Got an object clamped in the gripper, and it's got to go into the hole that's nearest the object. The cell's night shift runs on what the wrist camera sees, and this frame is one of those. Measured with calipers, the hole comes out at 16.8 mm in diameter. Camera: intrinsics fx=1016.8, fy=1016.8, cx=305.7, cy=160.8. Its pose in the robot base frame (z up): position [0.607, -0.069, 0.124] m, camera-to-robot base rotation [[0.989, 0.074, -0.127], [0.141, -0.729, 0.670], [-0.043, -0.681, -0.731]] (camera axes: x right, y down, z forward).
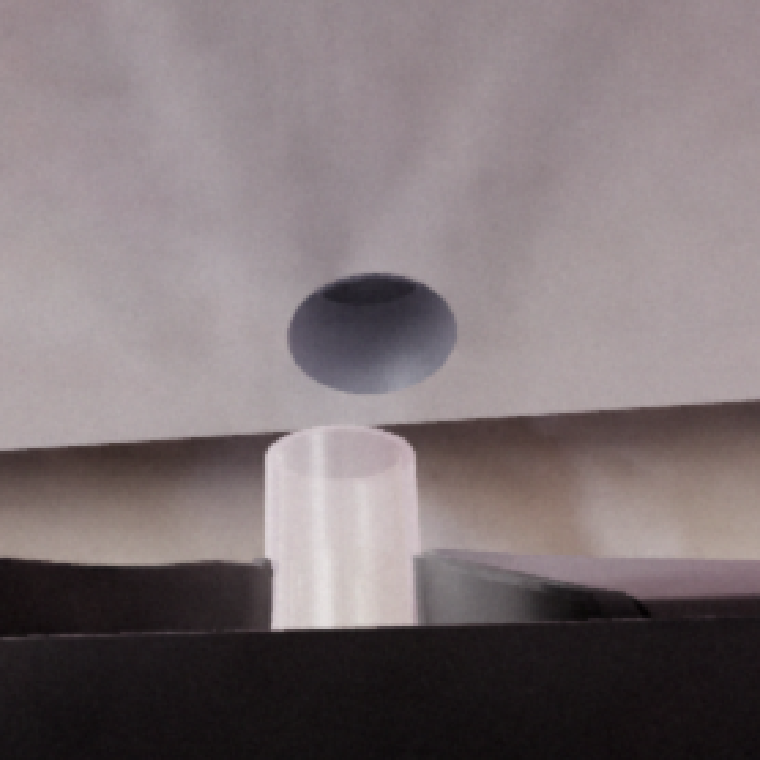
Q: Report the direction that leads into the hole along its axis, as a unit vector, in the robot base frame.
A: [-0.16, 0.97, -0.20]

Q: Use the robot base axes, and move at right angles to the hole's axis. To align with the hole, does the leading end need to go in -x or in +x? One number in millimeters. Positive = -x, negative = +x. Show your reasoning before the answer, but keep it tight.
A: Move right ≈ 4.0 mm, along [0.99, 0.16, 0.03]
Move away from the camera ≈ -11.6 mm, along [0.06, -0.19, -0.98]
x: 4.0 × 0.99 + -11.6 × 0.06 = 3.3 mm
=> -3.3

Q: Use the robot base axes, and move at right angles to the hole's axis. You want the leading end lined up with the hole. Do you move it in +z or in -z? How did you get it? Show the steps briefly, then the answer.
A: Move right ≈ 4.0 mm, along [0.99, 0.16, 0.03]
Move away from the camera ≈ -11.6 mm, along [0.06, -0.19, -0.98]
z: 4.0 × 0.03 + -11.6 × -0.98 = 11.5 mm
=> +z

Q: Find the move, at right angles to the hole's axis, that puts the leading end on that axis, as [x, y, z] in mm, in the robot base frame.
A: [3.3, 2.9, 11.5]

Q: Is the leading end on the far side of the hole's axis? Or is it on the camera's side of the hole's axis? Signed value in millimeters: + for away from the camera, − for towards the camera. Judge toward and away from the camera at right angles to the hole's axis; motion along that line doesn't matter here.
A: +11.6

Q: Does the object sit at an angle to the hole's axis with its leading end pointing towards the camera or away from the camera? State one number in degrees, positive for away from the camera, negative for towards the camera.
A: -16

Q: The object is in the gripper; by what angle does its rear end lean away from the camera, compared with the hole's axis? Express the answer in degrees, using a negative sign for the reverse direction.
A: +16
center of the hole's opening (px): (372, 337)
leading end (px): (339, 456)
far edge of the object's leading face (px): (343, 483)
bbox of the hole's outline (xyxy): [287, 274, 456, 394]
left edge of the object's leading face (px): (265, 458)
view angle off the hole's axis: 46 degrees
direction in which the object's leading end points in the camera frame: [-0.01, -0.78, 0.62]
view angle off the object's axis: 68 degrees
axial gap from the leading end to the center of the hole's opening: 5.1 mm
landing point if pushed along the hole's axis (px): (338, 416)
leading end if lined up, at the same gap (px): (375, 375)
